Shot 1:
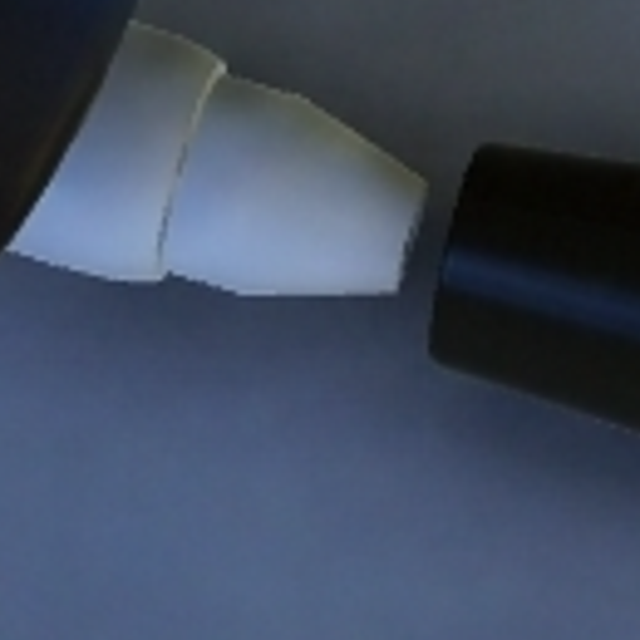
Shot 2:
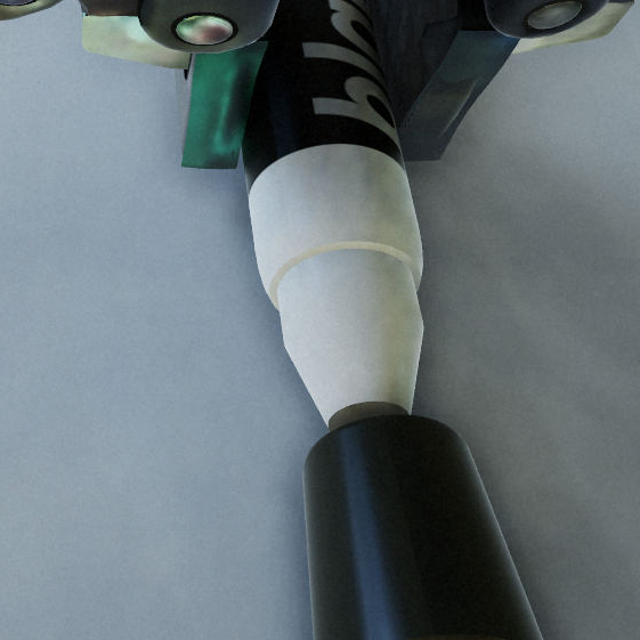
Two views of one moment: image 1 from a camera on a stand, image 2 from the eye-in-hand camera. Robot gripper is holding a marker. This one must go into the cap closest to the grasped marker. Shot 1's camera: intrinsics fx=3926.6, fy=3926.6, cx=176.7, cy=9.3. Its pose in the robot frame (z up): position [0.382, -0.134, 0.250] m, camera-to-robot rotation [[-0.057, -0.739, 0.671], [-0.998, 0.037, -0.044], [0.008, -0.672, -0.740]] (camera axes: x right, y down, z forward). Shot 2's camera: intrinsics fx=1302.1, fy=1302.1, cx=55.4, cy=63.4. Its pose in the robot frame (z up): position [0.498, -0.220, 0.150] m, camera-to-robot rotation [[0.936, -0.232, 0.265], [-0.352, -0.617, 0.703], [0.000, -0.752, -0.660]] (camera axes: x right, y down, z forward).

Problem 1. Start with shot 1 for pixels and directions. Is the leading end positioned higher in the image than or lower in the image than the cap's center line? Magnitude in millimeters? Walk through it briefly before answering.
Leading end at [411, 237], cap at [457, 252]
Gap along the axis ≈ 3.1 mm
Pushed straight in, it lands at [454, 247]
Its miss has a component of 3.9 px up in the image
Scale that way ≈ 14.39 px/mm
Offset = 3.9 / 14.39 = 0.3 mm
Answer: 0.3 mm higher
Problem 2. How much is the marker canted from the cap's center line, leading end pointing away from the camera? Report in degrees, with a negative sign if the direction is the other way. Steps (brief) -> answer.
Leading end at [411, 237]
20 mm back along its center line: [138, 155]
If it were straight, that would be at [136, 173]
The difference has a component of 3.2 px closer to the camera
At about 2.81 px/mm, that's 3.2 / 2.81 = 1.1 mm
Its back end leans asin(1.1 / 20) = 3° that way, so its leading end points farther from the camera
Answer: 3
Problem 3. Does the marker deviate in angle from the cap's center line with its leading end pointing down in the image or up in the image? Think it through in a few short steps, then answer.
Leading end at [411, 237]
20 mm back along its center line: [138, 155]
If it were straight, that would be at [136, 173]
The difference has a component of 17.1 px up in the image
At about 14.24 px/mm, that's 17.1 / 14.24 = 1.2 mm
Its back end leans asin(1.2 / 20) = 3° that way, so its leading end points down in the image
Answer: Down
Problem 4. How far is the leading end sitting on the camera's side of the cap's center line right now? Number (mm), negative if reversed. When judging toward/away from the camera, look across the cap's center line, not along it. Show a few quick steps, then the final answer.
Shot 1: leading end at [411, 237], cap at [457, 252]
Shot 2: leading end at [368, 422], cap at [384, 461]
Let g be the gap along the axis, d the offset away from shot 1's camera, and s the offset downward in shot 1
s ≈ -0.3 mm
In shot 1 it looks 3.3 mm out along the axis: 0.99 g - 0.11 d = 3.3
In shot 2 it looks -0.7 mm across the axis (right is positive): 0.38 d - 0.92 s = -0.7
Solving: g = 3.0 mm, d = -2.6 mm
Answer: 2.6
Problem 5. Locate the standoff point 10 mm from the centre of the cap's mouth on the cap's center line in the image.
[319, 219]
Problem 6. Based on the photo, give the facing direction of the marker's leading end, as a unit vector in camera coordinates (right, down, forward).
[0.95, 0.28, -0.14]
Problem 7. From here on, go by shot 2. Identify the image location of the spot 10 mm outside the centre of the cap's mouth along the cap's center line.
[365, 376]
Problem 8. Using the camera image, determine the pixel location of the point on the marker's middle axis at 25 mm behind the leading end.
[332, 220]
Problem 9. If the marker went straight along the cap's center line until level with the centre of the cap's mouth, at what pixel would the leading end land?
[374, 449]
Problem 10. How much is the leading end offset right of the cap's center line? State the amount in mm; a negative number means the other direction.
-0.7
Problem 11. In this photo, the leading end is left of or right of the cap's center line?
Left
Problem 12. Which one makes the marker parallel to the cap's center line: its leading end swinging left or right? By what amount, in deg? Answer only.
2° right
